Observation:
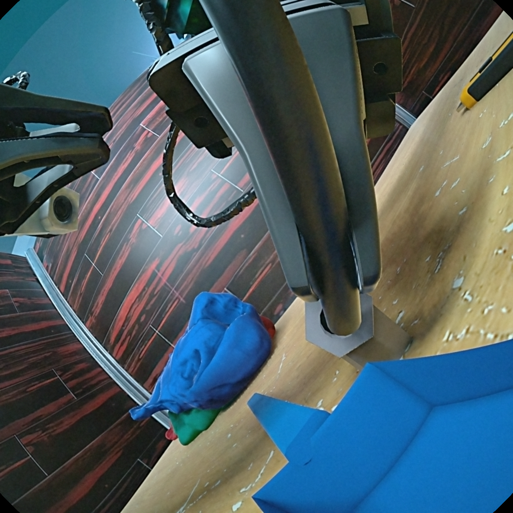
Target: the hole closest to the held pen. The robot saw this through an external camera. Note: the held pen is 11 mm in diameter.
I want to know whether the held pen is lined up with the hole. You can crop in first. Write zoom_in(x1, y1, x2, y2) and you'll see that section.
zoom_in(260, 260, 470, 470)
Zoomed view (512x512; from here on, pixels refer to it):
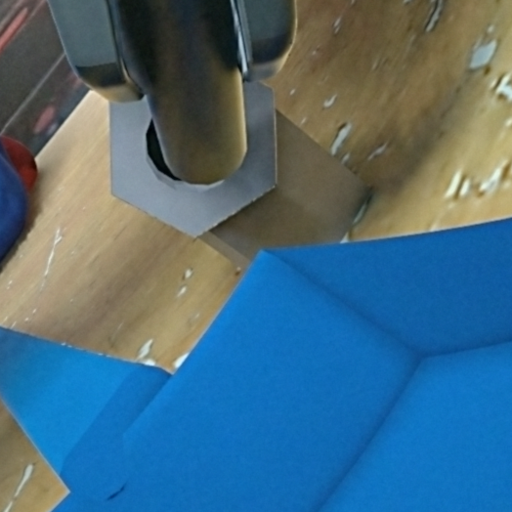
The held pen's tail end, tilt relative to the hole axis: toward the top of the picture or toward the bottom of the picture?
up
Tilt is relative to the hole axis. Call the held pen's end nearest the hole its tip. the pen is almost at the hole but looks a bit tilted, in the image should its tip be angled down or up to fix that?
its tip should be angled up.
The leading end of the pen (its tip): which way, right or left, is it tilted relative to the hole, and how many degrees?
Right, 8.8°
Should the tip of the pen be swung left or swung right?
It should be swung left.
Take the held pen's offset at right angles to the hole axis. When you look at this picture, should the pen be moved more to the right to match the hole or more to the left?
left
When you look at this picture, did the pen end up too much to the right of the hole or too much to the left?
right
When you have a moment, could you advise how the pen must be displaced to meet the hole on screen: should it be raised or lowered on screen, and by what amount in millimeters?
Raised, 0.7 mm
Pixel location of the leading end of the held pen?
(205, 152)
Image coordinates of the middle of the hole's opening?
(194, 143)
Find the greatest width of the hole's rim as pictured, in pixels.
102 px
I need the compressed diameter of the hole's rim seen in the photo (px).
96 px
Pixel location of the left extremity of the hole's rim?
(143, 144)
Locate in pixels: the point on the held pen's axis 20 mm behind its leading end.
(187, 55)
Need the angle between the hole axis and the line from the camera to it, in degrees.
5.4°
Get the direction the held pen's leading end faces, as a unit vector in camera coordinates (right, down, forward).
[0.37, 0.71, 0.60]
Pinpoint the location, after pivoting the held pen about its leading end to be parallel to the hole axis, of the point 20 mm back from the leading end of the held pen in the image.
(222, 169)
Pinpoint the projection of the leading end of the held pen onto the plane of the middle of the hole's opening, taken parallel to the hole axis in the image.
(200, 147)
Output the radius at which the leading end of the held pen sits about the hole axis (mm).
1.2 mm
